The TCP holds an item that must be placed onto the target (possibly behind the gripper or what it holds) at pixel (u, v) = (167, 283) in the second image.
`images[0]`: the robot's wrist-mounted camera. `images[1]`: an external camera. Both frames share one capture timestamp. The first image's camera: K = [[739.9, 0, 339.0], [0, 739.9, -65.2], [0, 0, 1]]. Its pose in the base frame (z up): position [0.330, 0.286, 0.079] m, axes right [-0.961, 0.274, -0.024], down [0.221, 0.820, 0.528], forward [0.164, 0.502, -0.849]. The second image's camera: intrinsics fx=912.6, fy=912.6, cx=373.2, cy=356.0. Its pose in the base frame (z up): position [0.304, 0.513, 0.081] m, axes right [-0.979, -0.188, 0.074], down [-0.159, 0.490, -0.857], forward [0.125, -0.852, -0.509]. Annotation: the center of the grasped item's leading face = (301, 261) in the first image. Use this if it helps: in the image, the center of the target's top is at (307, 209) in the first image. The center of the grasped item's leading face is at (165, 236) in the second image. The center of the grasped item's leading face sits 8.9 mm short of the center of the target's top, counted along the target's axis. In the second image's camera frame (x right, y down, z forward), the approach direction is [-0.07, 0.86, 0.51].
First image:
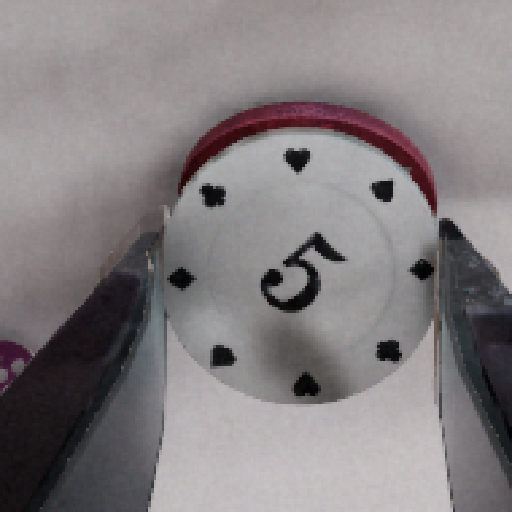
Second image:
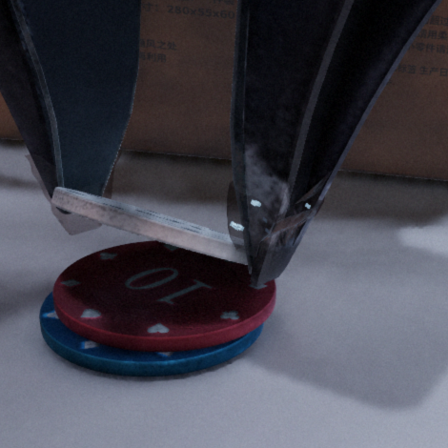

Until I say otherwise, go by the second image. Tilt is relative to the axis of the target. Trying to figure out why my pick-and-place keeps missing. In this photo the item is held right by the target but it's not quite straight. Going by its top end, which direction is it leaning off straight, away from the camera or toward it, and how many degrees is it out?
Away from the camera, 20°

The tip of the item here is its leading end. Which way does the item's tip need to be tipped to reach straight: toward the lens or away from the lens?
Away from the lens, by 20°.

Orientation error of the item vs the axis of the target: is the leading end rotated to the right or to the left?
Left

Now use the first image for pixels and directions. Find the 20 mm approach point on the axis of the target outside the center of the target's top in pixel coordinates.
(297, 341)

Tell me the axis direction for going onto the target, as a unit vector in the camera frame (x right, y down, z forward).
[0.02, -0.53, 0.85]

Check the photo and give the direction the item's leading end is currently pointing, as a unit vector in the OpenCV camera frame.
[-0.01, -0.09, 1.00]

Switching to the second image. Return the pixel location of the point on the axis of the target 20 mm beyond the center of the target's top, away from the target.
(162, 176)

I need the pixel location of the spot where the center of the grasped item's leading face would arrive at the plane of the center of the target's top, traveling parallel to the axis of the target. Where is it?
(167, 282)

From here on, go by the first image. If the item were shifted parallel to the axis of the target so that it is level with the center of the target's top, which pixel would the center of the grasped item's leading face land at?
(305, 207)
